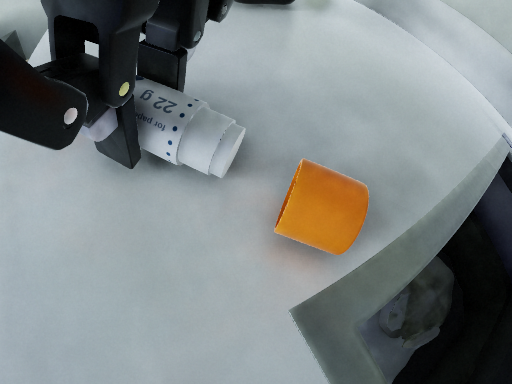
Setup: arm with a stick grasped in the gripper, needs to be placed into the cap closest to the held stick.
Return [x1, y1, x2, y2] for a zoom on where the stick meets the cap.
[100, 80, 400, 380]
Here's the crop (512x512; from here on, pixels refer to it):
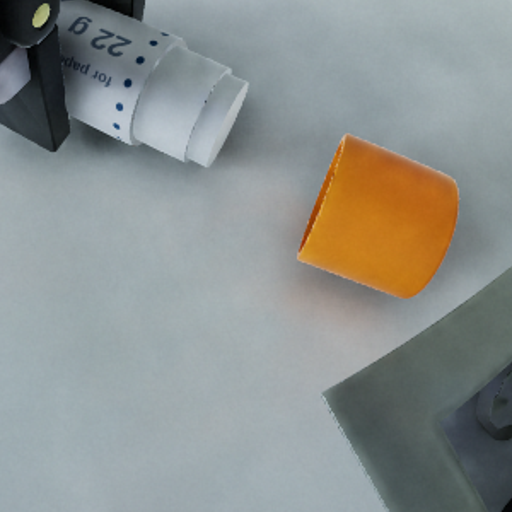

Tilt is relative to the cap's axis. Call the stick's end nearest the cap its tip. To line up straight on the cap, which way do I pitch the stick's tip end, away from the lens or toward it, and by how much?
Toward the lens, 7°

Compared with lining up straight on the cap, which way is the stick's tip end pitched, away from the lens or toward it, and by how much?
Away from the lens, 7°

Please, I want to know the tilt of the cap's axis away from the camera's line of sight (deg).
87

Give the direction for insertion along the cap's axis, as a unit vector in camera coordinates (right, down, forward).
[0.93, 0.36, -0.07]

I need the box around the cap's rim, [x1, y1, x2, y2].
[299, 139, 343, 252]

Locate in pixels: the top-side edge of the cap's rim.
[343, 139]

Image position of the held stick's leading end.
[227, 125]

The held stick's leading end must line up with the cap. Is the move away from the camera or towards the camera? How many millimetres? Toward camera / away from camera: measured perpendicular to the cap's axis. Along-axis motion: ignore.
Can't tell exactly from this view: probably between 27.0 mm towards and 5.0 mm towards. A closer look or another angle would help.

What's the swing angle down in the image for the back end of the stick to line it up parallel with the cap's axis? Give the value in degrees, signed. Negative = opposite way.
5

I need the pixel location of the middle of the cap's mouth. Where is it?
[321, 196]

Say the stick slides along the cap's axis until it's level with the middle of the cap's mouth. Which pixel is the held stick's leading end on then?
[331, 164]
